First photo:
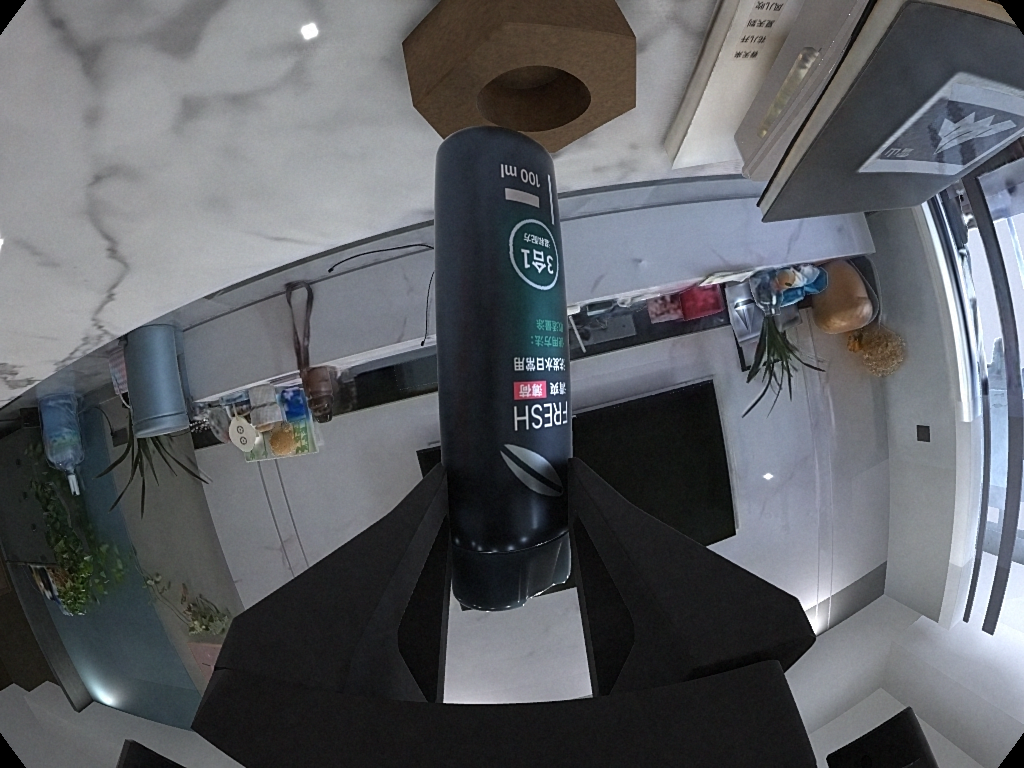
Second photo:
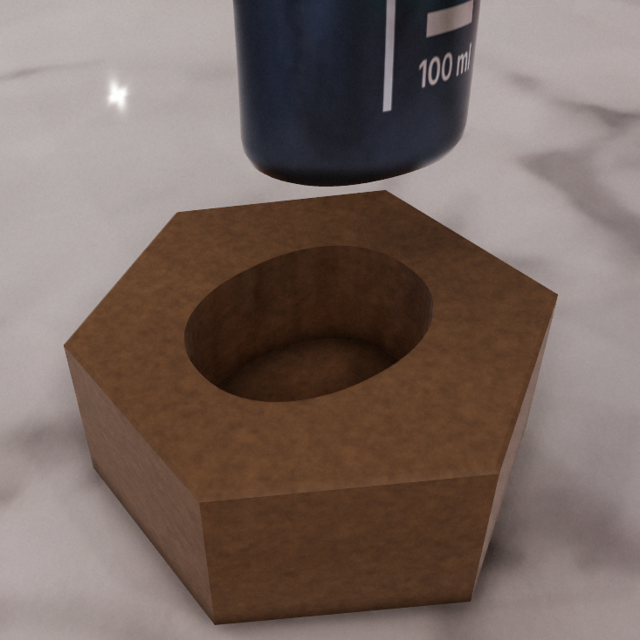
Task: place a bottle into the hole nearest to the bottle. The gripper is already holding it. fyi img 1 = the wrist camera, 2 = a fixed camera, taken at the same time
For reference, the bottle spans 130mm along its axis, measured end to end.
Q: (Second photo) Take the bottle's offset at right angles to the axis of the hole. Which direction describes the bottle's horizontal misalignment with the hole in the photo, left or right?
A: Right
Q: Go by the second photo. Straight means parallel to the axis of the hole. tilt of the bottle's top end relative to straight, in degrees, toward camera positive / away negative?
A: -10.5°
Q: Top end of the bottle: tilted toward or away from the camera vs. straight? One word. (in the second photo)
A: away
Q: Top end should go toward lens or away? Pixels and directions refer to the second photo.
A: toward
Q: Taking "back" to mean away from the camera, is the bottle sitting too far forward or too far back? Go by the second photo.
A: too far back
